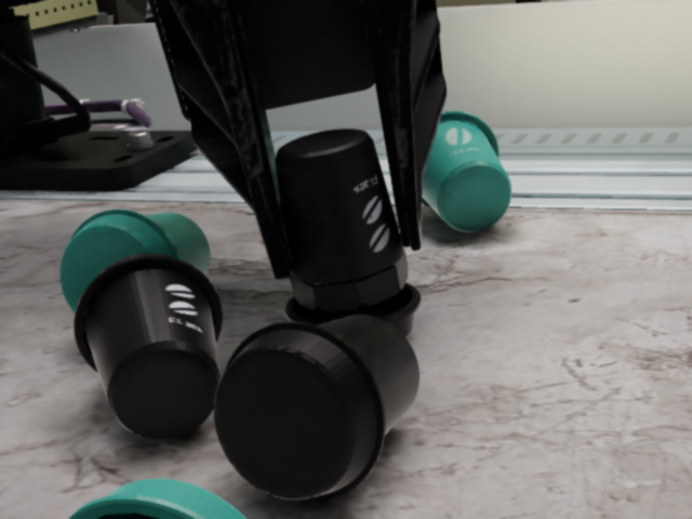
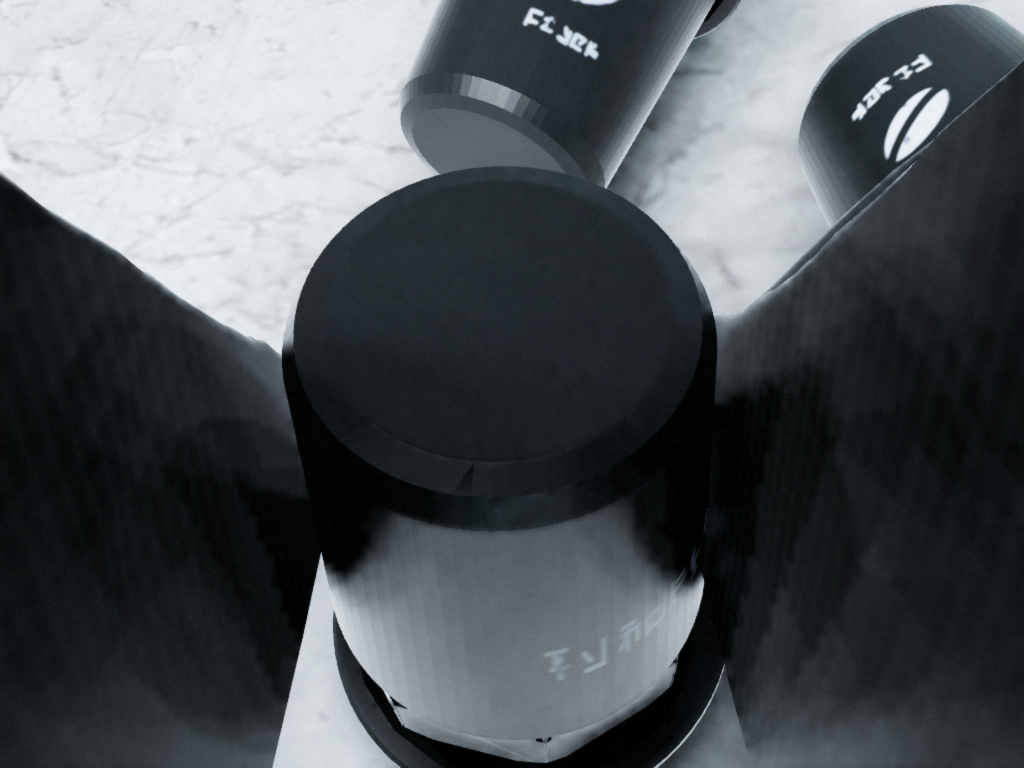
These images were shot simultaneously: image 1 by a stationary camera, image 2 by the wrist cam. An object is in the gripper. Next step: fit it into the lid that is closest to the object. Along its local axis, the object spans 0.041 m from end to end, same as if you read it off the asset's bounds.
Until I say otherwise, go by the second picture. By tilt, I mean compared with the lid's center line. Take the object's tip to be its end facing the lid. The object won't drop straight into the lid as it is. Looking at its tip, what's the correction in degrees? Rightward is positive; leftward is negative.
+6°

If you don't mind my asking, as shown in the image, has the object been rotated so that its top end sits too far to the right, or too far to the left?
Its top end sits 6° too far to the right.
